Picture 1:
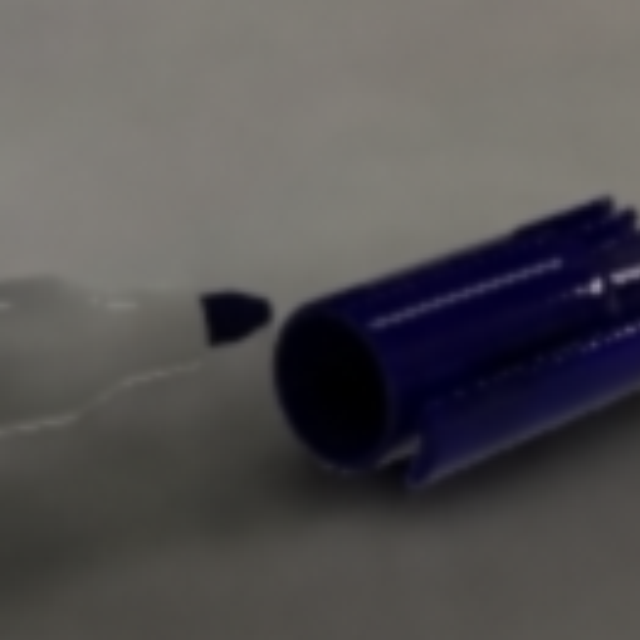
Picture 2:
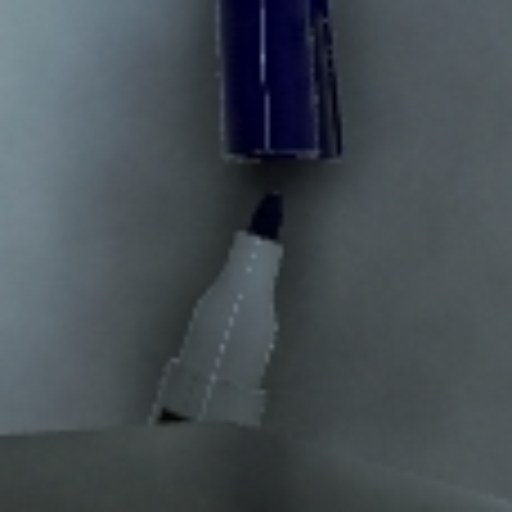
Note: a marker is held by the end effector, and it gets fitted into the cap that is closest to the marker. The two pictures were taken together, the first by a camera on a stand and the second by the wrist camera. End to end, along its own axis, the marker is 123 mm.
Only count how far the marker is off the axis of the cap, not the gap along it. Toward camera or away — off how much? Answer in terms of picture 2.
8.7 mm toward the camera.

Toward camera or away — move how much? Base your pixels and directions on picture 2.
8.7 mm away from the camera.

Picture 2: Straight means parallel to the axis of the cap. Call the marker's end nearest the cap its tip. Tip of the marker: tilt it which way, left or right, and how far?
21° to the left

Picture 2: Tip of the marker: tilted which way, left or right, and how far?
21° to the right

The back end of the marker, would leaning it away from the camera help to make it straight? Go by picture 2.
Yes
